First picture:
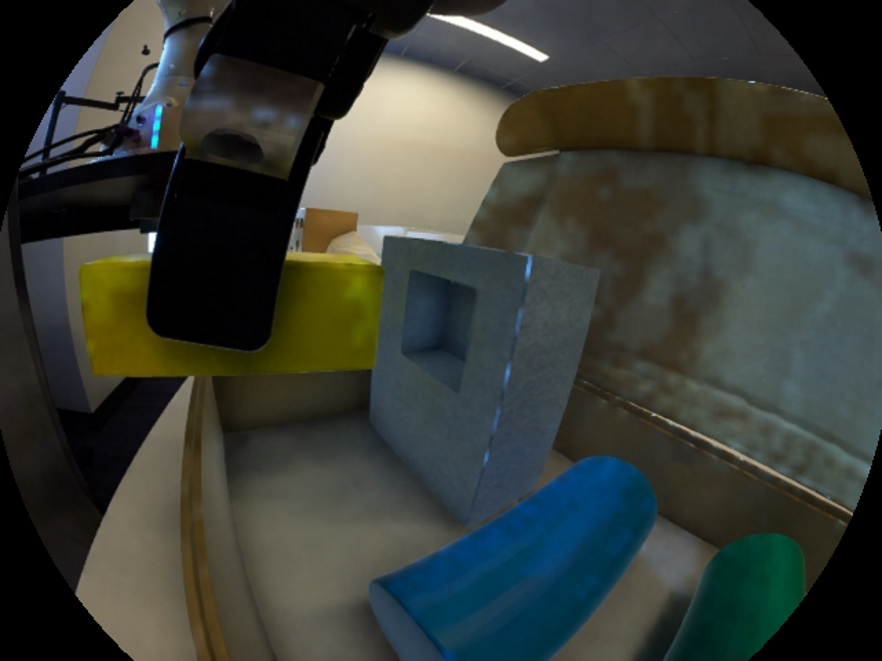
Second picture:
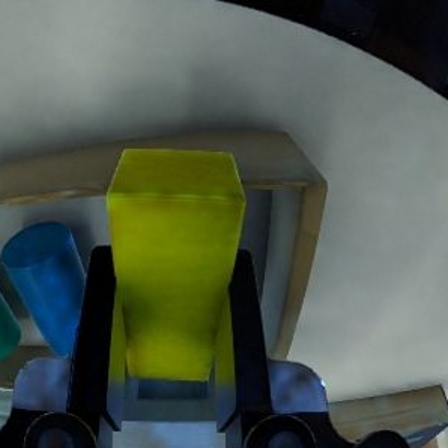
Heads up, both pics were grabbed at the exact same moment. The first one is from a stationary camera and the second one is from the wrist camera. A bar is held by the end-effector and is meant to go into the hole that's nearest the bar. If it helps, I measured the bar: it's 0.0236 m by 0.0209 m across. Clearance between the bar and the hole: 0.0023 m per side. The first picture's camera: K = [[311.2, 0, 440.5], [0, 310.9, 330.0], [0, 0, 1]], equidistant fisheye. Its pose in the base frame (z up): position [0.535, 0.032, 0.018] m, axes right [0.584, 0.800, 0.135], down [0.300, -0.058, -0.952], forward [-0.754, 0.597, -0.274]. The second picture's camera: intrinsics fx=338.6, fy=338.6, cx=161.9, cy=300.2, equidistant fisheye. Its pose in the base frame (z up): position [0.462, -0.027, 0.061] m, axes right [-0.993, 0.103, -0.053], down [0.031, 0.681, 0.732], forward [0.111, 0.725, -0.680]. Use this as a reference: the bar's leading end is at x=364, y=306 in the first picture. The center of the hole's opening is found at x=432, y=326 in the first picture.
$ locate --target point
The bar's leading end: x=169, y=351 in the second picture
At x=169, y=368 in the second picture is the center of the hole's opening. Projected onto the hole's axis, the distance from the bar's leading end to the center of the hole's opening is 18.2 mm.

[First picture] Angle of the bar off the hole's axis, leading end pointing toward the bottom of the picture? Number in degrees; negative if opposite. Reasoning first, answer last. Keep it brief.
Leading end at x=364, y=306
50 mm back along its center line: x=144, y=306
If it were straight, that would be at x=136, y=316
The difference has a component of 11.0 px toward the top of the picture
At about 5.1 px/mm, that's 11.0 / 5.1 = 2.2 mm
Its tail end leans asin(2.2 / 50) = 3° that way, so its leading end points toward the bottom of the picture
Answer: 3
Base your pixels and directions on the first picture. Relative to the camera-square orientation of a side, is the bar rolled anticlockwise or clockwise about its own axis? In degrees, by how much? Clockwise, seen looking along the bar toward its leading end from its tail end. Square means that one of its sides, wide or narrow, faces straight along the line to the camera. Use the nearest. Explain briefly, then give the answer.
Across its leading end, its midline runs from x=361, y=349 to x=369, y=259
Square to the camera, that would run from x=363, y=352 to x=365, y=259
So it's rolled about 13° clockwise
Answer: clockwise, 13 degrees
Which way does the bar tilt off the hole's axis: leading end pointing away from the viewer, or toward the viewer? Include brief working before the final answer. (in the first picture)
If it were straight, the bar would be seen about 67° from end-on
It's seen about 73° from end-on
Its tail end leans 73 - 67 = 6° away from the viewer, so its leading end points toward the viewer
Answer: toward
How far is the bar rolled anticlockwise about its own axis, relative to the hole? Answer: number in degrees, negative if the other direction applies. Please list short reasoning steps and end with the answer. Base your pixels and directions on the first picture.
Across its leading end, its midline runs from x=361, y=349 to x=369, y=259
Matched to the hole, that would run from x=361, y=349 to x=369, y=259
So it's rolled about 0°
Answer: 0
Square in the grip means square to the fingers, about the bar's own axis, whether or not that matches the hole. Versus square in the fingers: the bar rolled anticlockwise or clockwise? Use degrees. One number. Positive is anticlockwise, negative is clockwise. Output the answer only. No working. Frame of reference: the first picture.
-2
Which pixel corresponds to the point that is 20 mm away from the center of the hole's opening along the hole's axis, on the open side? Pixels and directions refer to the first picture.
x=358, y=330
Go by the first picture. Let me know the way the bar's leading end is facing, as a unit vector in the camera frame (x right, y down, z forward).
[0.86, -0.01, 0.51]
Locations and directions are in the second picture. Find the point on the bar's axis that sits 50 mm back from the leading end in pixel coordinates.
x=175, y=213
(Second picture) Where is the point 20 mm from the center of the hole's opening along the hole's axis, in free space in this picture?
x=164, y=335
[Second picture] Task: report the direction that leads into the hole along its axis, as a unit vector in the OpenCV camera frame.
[0.10, 0.68, 0.73]
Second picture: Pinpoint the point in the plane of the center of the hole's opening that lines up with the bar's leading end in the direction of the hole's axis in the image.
x=173, y=380
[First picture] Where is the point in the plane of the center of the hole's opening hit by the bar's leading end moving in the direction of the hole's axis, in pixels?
x=430, y=304
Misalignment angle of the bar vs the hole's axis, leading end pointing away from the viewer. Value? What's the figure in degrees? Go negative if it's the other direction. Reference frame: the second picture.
2
